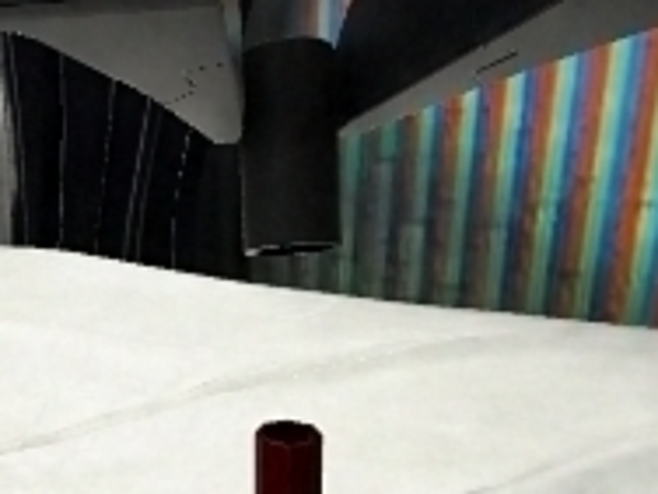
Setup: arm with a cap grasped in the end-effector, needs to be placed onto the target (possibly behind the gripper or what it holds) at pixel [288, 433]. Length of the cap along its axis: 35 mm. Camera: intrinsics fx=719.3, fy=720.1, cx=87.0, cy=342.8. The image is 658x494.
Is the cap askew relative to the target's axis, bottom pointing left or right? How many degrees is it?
Right, 3°
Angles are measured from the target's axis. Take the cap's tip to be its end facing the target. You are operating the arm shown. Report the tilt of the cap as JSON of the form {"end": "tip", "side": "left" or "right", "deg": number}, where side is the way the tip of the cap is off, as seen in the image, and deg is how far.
{"end": "tip", "side": "right", "deg": 3}
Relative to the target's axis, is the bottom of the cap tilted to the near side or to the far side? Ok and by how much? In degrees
Near side, 17°
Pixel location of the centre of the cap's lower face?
[292, 250]
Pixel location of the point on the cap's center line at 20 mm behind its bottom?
[288, 137]
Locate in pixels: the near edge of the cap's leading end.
[292, 244]
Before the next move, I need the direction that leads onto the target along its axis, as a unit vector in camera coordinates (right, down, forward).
[0.07, 0.95, 0.30]
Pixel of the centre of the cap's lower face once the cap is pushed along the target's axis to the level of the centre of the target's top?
[289, 431]
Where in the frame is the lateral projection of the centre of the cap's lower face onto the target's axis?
[291, 250]
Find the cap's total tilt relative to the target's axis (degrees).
17°
